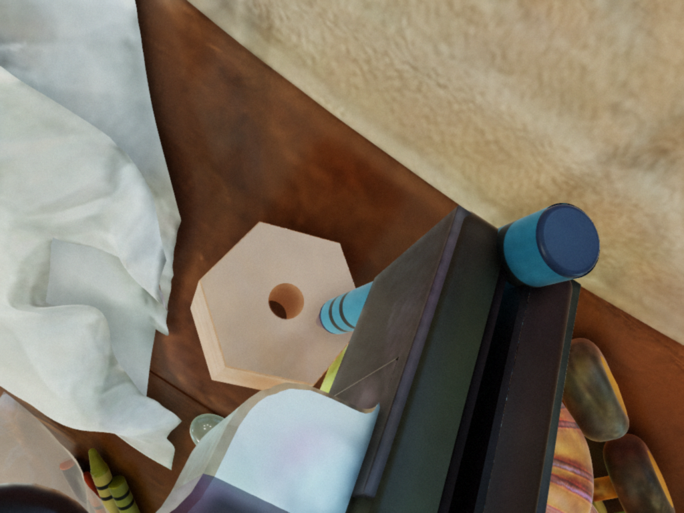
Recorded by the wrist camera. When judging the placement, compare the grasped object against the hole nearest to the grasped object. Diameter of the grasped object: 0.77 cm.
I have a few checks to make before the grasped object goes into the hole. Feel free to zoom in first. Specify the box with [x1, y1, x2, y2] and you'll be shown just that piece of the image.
[240, 260, 380, 400]
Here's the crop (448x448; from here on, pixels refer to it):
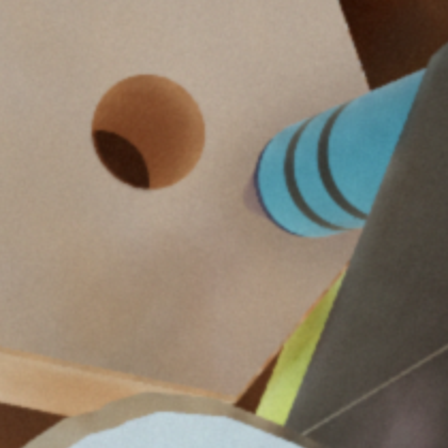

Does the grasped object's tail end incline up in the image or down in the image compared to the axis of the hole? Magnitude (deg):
Down, 5°

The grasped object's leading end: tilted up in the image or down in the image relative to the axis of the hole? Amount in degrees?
Up, 5°

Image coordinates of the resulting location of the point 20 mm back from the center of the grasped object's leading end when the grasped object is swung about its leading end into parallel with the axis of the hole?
(342,140)

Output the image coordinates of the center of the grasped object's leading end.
(259,196)

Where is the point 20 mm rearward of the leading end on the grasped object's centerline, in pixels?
(351,166)

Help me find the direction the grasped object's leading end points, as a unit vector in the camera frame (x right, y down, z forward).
[-0.32, 0.20, 0.93]

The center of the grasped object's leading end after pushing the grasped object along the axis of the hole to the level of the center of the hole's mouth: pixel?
(228,217)

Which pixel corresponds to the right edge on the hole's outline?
(206,135)

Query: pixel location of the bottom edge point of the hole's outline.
(147,189)

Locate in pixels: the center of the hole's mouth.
(149,131)

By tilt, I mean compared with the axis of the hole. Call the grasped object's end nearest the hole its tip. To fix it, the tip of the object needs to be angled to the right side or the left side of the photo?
It needs to be angled to the right side.

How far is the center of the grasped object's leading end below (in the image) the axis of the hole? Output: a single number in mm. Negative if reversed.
+6.3

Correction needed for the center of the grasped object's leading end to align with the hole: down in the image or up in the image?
Up
